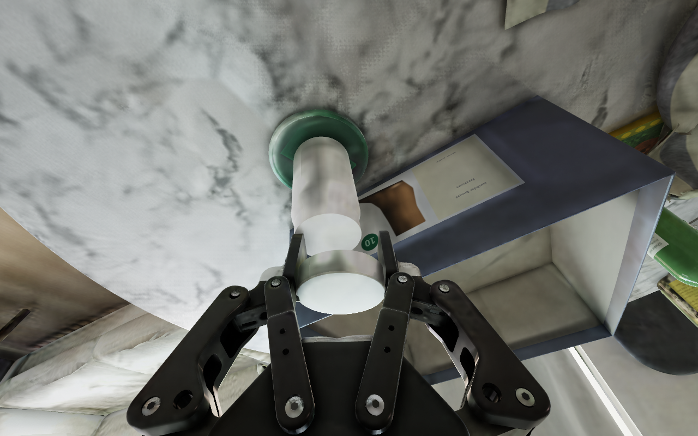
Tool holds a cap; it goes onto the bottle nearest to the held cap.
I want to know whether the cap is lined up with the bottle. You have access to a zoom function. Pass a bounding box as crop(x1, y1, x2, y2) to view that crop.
crop(240, 170, 410, 340)
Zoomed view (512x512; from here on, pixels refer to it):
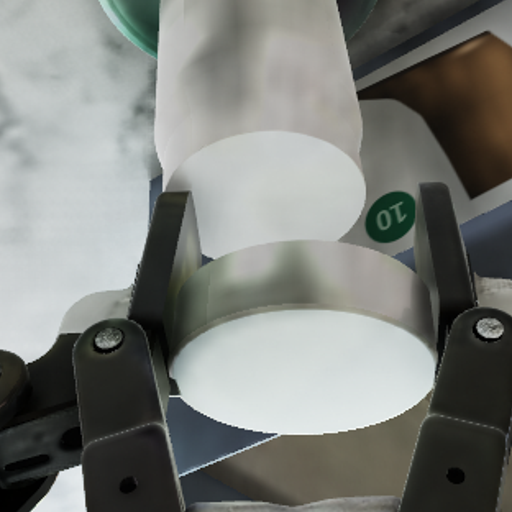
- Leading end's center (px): [304, 315]
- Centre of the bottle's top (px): [265, 203]
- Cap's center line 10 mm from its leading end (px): [304, 362]
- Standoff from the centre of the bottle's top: 27.7 mm
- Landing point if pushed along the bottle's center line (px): [291, 207]
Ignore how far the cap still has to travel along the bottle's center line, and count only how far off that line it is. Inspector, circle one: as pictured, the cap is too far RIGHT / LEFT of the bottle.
Right
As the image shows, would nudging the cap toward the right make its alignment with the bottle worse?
Yes
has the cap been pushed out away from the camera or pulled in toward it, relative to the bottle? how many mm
pushed out away from the camera, 2.0 mm
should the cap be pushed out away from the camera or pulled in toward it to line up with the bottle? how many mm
pulled in toward the camera, 2.0 mm
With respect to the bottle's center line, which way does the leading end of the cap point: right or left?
Right
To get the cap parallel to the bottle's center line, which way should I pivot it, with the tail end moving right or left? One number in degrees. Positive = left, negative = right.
-5
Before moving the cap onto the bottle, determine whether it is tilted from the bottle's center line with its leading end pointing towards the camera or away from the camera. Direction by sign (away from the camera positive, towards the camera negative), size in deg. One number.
-2
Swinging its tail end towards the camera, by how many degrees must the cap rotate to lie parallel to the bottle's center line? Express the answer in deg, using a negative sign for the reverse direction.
2
